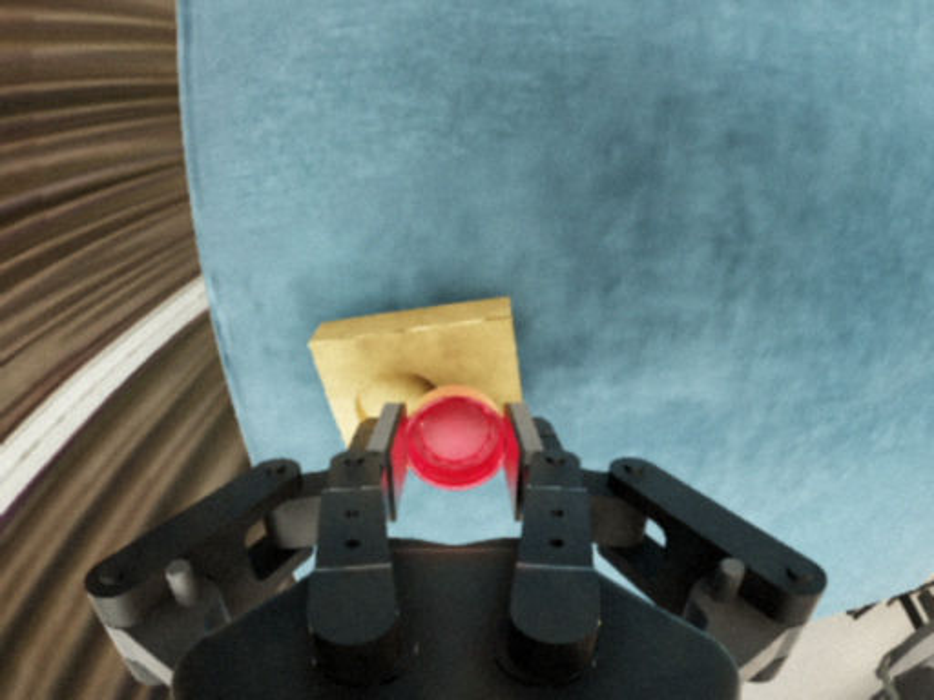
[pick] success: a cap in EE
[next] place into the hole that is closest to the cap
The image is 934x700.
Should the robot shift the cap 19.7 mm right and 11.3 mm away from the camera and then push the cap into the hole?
Not yet. That move goes the wrong way. Tilt the cap's rear end 14 degrees away from the camera, pivoting on its leading end. Shift the cap 19.7 mm left and 11.3 mm away from the camera. Then push it straight in.
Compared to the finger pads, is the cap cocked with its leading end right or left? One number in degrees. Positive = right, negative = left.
-1
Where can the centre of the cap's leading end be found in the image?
(454, 429)
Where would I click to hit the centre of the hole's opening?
(401, 411)
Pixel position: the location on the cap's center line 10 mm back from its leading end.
(455, 442)
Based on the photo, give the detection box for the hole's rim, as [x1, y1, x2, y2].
[354, 370, 448, 447]
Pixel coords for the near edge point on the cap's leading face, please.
(463, 384)
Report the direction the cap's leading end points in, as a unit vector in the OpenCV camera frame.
[-0.04, -0.27, 0.96]
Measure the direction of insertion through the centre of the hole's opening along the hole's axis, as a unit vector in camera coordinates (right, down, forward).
[0.04, -0.49, 0.87]
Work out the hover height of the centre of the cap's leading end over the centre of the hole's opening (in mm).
19.1
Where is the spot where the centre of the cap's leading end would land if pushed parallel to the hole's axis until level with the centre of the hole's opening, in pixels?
(458, 396)
